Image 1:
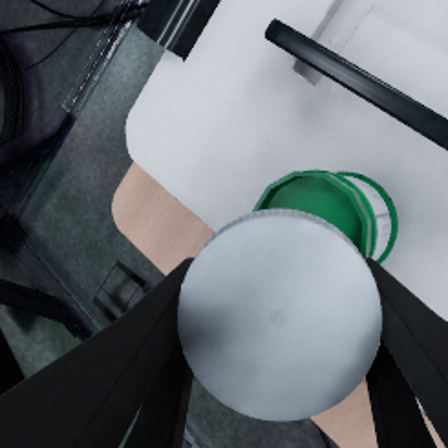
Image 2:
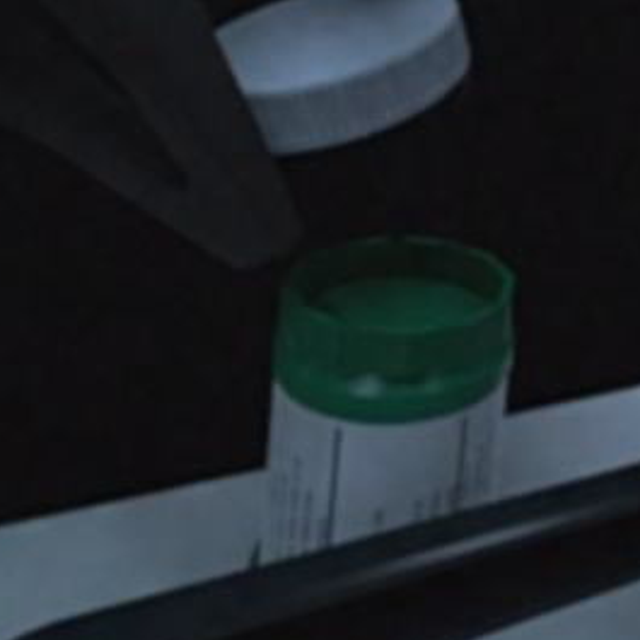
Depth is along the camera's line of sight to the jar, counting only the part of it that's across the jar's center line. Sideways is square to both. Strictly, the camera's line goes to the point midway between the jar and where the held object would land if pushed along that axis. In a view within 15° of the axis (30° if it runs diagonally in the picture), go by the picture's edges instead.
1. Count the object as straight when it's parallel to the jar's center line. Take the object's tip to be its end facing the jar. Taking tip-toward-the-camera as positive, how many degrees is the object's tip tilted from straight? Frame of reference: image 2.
-12.9 degrees
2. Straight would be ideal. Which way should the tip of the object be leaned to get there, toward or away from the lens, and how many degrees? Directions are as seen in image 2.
Toward the lens, 12.9°
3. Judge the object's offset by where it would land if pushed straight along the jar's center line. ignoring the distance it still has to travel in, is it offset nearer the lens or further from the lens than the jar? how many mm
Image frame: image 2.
further from the lens, 5 mm
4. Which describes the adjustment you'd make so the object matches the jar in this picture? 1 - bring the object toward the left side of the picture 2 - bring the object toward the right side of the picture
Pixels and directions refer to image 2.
2
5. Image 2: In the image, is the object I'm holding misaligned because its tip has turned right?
Yes
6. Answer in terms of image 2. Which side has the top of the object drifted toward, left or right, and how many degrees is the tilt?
Left, 17.2°
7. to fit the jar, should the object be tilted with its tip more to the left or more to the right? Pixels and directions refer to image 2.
left
